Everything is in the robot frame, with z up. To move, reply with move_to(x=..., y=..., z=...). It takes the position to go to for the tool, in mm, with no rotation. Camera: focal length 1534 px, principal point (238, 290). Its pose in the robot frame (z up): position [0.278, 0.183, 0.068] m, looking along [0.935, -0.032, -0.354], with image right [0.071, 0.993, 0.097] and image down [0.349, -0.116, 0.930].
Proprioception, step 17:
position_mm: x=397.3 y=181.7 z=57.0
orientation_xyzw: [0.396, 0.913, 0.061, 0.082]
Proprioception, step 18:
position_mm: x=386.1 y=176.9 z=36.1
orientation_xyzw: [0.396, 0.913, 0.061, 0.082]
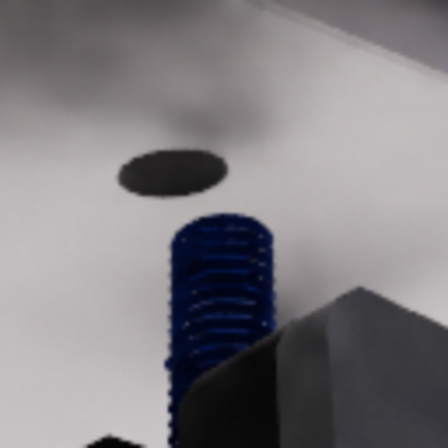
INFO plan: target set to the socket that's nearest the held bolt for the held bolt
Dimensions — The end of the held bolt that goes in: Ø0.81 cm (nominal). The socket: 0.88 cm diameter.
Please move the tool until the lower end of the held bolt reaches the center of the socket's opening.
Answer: move_to(x=387.7, y=173.4, z=29.4)
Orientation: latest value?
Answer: [0.396, 0.913, 0.061, 0.082]
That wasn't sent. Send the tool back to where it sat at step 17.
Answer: move_to(x=397.3, y=181.7, z=57.0)
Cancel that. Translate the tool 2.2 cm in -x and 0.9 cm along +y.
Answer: move_to(x=364.1, y=185.9, z=36.1)
